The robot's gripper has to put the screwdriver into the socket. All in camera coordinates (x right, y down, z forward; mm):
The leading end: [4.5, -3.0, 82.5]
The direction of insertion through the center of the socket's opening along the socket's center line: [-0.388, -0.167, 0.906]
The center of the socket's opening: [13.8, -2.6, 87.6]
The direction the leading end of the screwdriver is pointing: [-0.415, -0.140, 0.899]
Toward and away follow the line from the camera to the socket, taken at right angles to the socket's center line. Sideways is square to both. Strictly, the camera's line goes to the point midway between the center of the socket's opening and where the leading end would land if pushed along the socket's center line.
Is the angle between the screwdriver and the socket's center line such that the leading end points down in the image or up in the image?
Down

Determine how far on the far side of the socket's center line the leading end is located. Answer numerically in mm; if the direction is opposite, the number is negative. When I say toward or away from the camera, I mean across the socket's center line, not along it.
-10.4

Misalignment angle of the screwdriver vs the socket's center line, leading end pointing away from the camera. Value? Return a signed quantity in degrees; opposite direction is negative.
-1
